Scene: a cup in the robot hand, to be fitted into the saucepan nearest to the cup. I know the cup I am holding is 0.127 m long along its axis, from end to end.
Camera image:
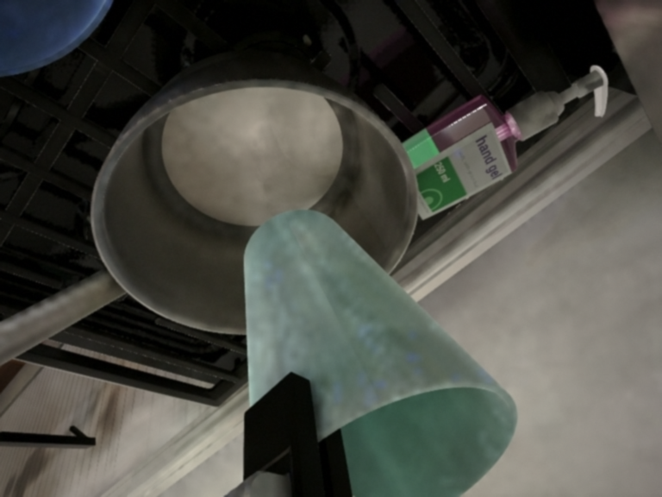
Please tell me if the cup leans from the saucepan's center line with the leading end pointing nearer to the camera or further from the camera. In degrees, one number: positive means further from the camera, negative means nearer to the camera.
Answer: 6
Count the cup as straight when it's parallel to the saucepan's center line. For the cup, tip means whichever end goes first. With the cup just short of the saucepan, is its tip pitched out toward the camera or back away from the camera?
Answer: Back away from the camera
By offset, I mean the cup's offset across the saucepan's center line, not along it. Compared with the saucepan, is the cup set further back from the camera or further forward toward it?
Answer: Further forward
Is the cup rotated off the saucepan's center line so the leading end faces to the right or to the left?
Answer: Left
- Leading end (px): (294, 252)
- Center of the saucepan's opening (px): (267, 237)
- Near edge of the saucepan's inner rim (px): (237, 88)
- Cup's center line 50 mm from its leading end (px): (322, 313)
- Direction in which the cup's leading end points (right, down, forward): [-0.32, -0.55, 0.77]
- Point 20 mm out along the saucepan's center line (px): (271, 260)
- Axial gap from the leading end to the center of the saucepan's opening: 30 mm
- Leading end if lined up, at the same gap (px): (272, 272)
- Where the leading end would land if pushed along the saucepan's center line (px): (287, 217)
